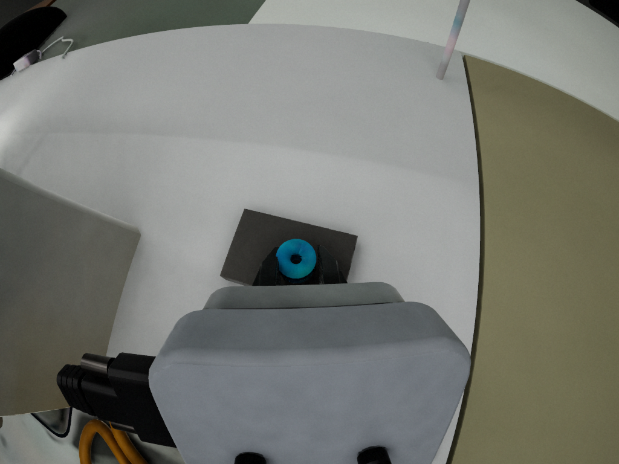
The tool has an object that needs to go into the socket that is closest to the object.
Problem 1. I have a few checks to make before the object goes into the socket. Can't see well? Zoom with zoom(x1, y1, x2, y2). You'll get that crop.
zoom(240, 220, 340, 320)
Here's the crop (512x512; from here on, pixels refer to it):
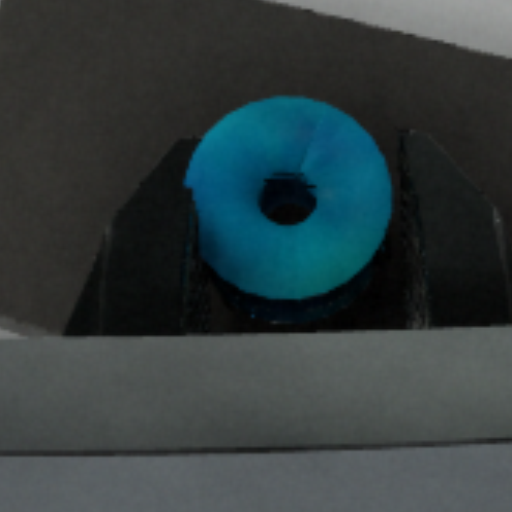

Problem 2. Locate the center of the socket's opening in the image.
x=299, y=249

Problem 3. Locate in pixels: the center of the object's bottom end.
x=290, y=230

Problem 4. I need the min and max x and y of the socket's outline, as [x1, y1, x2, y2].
[206, 161, 392, 340]

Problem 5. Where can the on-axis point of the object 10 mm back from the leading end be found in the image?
x=288, y=210

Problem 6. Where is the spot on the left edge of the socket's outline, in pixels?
x=206, y=249

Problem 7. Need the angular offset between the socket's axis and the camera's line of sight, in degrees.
15°

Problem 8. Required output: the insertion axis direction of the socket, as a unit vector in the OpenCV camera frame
[0.05, 0.35, 0.93]

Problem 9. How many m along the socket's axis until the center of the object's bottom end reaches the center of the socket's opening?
Can't tell exactly when looking along the axis: roughly 0.000 to 0.013 m. A side view would settle it.

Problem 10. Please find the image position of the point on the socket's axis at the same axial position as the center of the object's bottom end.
x=291, y=229

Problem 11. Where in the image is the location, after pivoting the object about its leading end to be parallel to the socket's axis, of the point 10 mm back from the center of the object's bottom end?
x=281, y=206

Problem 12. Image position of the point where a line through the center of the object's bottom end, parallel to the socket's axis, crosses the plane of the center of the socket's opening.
x=297, y=250

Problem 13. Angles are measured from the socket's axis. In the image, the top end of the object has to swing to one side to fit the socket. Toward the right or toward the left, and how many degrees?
Toward the left, 4°

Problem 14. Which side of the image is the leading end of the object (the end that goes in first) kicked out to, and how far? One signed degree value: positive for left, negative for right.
4°

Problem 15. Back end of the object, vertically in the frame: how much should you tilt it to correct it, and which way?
2°, up

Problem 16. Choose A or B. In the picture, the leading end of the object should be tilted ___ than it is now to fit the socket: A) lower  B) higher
A
